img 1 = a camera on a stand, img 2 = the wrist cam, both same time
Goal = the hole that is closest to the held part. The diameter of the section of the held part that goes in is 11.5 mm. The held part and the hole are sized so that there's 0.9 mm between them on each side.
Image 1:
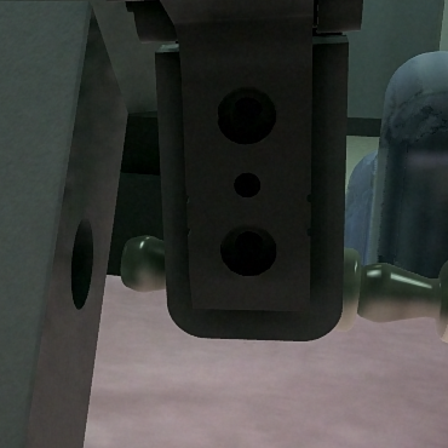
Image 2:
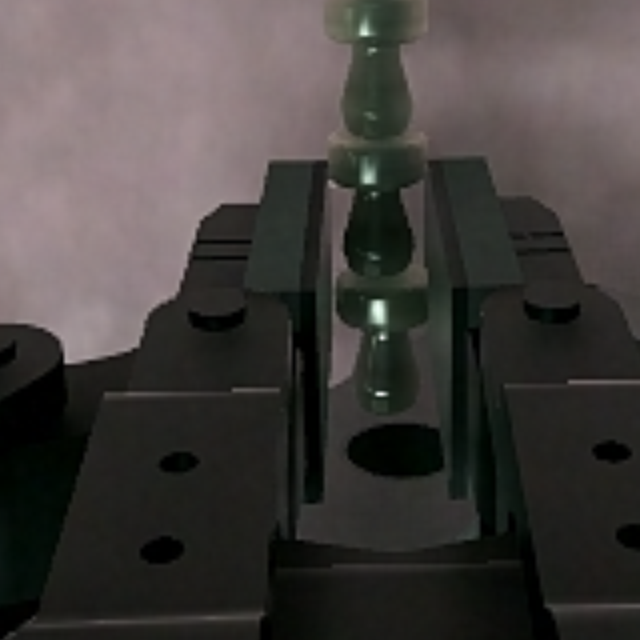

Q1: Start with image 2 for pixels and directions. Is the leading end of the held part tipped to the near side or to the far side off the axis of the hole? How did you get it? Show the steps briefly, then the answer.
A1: Leading end at [386, 405]
30 mm back along its center line: [383, 156]
If it were straight, that would be at [387, 159]
The difference has a component of 2.9 px to the far side
At about 2.57 px/mm, that's 2.9 / 2.57 = 1.1 mm
Its tail end leans asin(1.1 / 30) = 2° that way, so its leading end points to the near side
Answer: near side
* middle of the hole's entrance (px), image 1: [82, 263]
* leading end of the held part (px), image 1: [123, 262]
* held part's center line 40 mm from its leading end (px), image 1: [416, 292]
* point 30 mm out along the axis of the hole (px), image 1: [297, 279]
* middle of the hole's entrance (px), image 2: [402, 449]
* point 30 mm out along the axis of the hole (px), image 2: [404, 207]
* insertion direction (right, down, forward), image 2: [-0.01, 0.97, 0.26]
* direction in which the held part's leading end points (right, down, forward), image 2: [0.01, 0.97, 0.22]
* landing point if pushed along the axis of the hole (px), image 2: [386, 449]
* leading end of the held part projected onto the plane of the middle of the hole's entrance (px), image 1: [85, 259]
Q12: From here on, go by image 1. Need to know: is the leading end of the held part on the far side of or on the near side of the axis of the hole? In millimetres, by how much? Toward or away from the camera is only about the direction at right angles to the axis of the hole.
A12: far side, 1.8 mm
